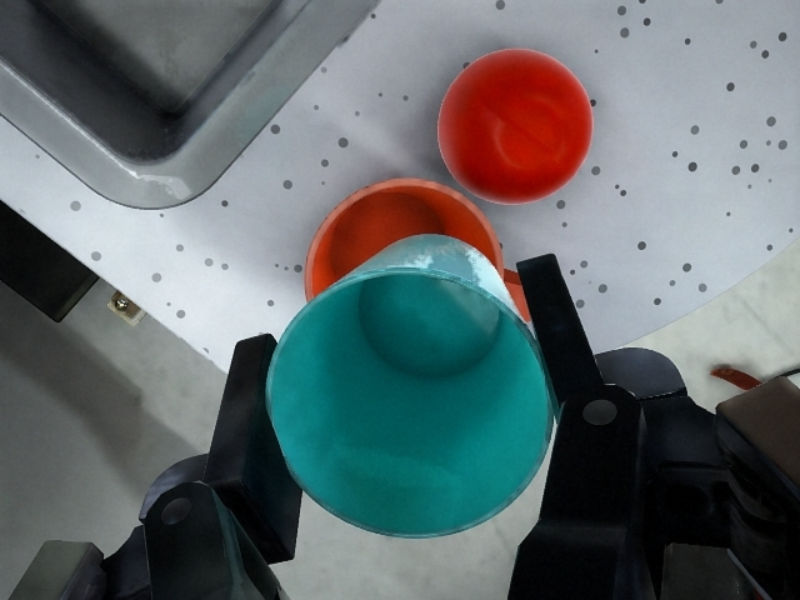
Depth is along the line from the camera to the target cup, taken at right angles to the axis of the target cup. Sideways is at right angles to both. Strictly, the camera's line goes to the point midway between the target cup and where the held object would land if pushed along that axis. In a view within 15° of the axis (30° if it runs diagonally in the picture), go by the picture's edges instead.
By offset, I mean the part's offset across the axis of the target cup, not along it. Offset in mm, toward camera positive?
2.0 mm

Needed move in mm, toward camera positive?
-2.0 mm

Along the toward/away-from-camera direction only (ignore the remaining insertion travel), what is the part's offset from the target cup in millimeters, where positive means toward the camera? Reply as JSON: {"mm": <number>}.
{"mm": 2.0}

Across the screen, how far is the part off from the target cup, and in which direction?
1.9 mm to the right

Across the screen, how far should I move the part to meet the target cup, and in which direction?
1.9 mm to the left

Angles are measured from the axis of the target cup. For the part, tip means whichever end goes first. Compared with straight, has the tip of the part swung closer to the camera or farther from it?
farther

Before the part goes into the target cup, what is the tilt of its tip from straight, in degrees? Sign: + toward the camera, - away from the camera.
-8.0°

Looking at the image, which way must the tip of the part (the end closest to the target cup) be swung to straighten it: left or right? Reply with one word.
left

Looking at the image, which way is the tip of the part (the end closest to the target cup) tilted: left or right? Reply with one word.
right
